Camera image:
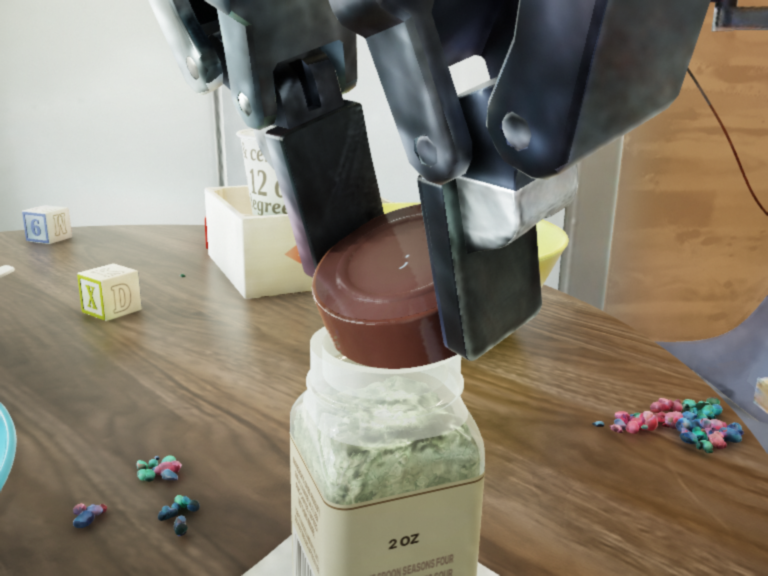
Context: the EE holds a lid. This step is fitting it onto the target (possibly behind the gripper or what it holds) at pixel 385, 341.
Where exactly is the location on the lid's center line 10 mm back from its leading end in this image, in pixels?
(410, 264)
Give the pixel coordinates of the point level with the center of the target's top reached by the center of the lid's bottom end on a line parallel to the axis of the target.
(419, 363)
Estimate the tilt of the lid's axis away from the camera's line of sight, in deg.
54°
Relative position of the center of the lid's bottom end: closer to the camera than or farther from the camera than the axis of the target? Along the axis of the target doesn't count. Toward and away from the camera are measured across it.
Closer
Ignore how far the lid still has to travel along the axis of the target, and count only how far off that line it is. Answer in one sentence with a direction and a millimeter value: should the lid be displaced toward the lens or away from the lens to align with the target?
It should be displaced 12.7 mm away from the lens.
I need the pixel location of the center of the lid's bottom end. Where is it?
(421, 299)
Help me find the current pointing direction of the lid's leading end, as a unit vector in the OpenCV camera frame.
[0.28, 0.78, 0.55]
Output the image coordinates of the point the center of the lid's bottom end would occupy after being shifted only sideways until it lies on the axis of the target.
(387, 281)
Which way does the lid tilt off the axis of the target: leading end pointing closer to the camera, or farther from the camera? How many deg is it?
Farther, 18°
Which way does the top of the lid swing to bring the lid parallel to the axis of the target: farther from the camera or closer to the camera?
Farther
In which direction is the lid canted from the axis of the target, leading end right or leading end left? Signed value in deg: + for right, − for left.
17
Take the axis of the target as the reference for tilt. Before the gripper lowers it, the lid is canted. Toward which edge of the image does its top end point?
Left
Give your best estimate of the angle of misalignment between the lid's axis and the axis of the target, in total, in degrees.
24°
